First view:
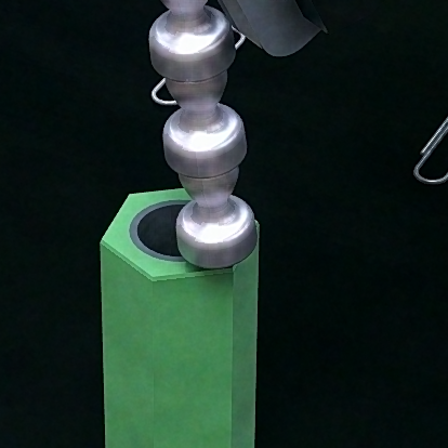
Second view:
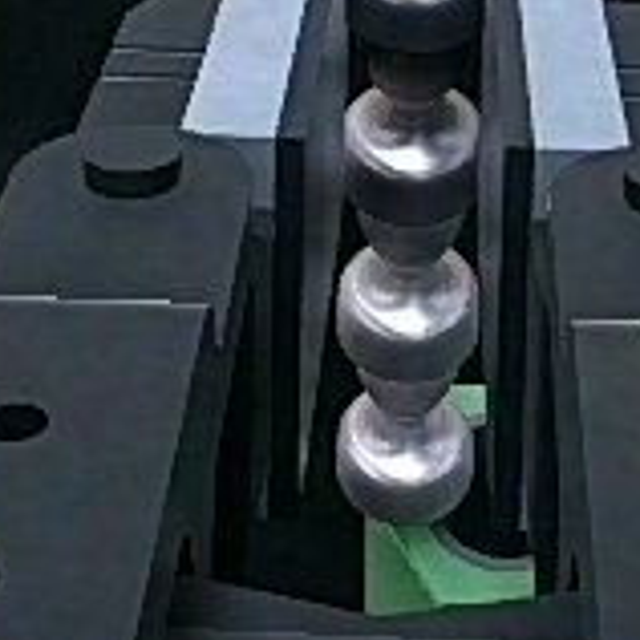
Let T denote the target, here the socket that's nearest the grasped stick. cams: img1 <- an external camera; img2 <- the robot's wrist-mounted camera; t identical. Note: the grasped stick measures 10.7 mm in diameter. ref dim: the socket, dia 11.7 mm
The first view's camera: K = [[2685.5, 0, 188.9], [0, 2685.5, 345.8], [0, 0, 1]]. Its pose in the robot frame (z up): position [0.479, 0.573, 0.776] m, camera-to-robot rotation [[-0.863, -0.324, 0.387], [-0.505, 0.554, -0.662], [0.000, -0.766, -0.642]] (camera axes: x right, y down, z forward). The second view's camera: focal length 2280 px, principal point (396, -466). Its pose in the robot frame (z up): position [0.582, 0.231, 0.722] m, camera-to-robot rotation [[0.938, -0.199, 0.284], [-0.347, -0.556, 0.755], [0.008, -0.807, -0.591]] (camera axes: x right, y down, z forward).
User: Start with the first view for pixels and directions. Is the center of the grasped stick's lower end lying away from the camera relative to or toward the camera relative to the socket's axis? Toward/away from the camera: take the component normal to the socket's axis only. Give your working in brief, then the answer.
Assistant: The first view: bottom at (217, 243), socket at (180, 230)
The second view: bottom at (404, 470), socket at (504, 489)
Let g be the gap along the axis, d the offset away from the first view's camera, and s the offset to the right in the first view
s ≈ 5.1 mm
In the first view it looks -1.8 mm out along the axis: 0.79 g + 0.61 d - 0.01 s = -1.8
In the second view it looks 0.6 mm out along the axis: 0.52 g - 0.48 d - 0.71 s = 0.6
Solving: g = 2.5 mm, d = -6.1 mm
Answer: toward

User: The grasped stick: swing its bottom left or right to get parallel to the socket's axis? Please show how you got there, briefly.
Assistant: Bottom at (217, 243)
30 mm back along its center line: (195, 67)
If it were straight, that would be at (219, 56)
The difference has a component of 24.6 px left
At about 7.9 px/mm, that's 24.6 / 7.9 = 3.1 mm
Its tail end leans asin(3.1 / 30) = 6° that way, so its bottom points right
Answer: left

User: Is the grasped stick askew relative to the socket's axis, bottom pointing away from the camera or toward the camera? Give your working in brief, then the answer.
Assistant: Bottom at (217, 243)
30 mm back along its center line: (195, 67)
If it were straight, that would be at (219, 56)
The difference has a component of 10.1 px toward the camera
At about 4.44 px/mm, that's 10.1 / 4.44 = 2.3 mm
Its tail end leans asin(2.3 / 30) = 4° that way, so its bottom points away from the camera
Answer: away
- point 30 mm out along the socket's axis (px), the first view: (179, 45)
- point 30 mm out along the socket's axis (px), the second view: (519, 255)
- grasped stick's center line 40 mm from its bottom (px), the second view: (413, 86)
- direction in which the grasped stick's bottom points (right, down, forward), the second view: [-0.02, 0.88, 0.48]
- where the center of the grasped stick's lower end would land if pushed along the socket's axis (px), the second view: (404, 488)
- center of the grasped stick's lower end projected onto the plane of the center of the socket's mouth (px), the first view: (217, 258)

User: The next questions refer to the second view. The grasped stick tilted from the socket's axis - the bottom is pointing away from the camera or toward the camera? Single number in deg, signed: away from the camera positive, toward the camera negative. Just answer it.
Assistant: -7

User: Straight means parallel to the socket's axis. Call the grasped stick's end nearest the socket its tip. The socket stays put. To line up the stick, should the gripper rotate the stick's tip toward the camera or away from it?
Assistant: Rotate the tip 7° away from the camera.
